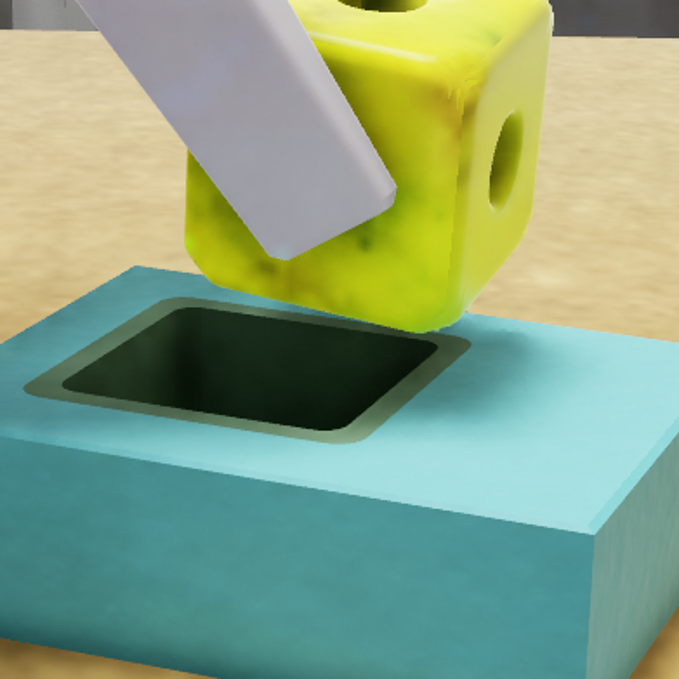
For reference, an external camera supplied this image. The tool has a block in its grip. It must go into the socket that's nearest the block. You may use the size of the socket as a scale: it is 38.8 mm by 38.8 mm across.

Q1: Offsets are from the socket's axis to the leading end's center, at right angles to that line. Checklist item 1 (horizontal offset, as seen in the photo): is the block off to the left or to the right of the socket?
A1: Right
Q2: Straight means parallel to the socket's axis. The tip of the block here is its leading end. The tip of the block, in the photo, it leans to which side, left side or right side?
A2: left
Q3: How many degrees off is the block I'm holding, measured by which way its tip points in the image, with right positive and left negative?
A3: -2°
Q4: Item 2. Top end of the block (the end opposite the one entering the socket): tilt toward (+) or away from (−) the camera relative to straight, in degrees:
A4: 9°
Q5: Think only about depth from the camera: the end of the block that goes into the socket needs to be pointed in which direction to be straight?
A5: Toward the camera
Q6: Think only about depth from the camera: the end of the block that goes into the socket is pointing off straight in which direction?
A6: Away from the camera
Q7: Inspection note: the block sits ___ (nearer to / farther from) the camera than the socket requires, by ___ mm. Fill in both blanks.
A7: Farther from, 6 mm
